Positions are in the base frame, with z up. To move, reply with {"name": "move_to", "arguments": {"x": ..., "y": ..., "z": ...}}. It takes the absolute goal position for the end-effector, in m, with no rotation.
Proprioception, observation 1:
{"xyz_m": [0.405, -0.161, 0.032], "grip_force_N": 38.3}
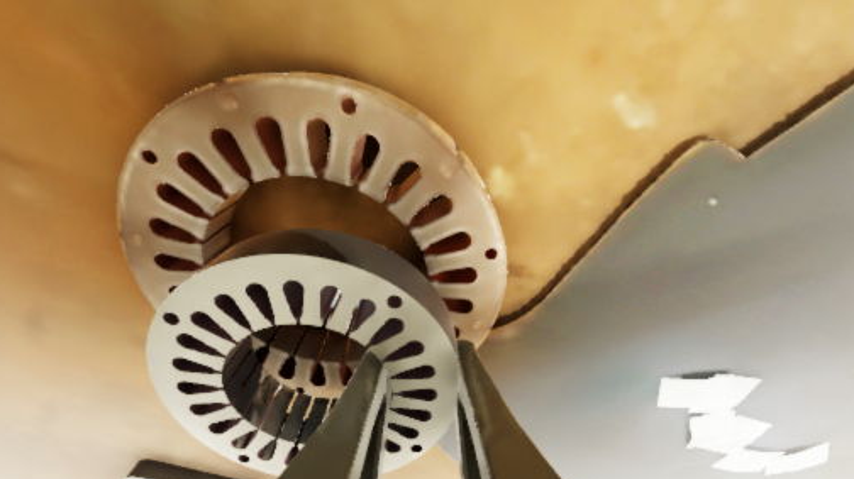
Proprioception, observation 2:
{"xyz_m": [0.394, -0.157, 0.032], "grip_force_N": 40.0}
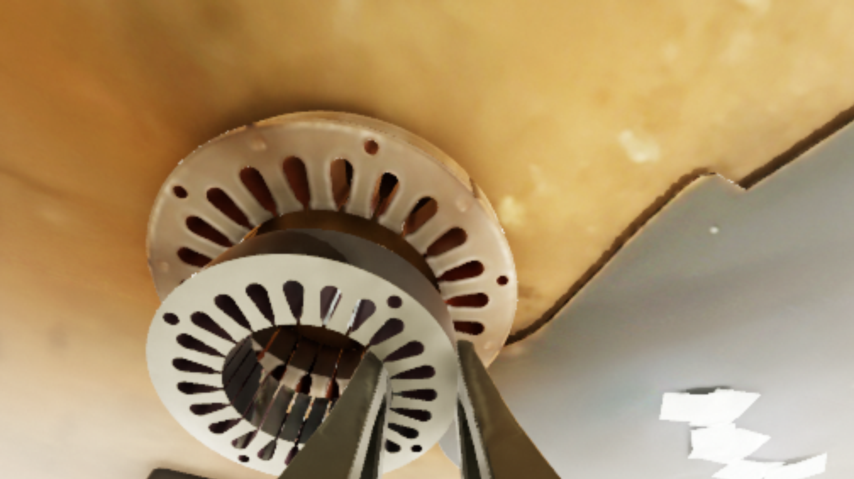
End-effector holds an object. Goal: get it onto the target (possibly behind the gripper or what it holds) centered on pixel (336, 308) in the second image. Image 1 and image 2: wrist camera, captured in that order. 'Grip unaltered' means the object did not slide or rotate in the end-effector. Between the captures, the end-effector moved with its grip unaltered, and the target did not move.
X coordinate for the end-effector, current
0.394 m

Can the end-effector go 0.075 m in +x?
{"name": "move_to", "arguments": {"x": 0.469, "y": -0.157, "z": 0.032}}
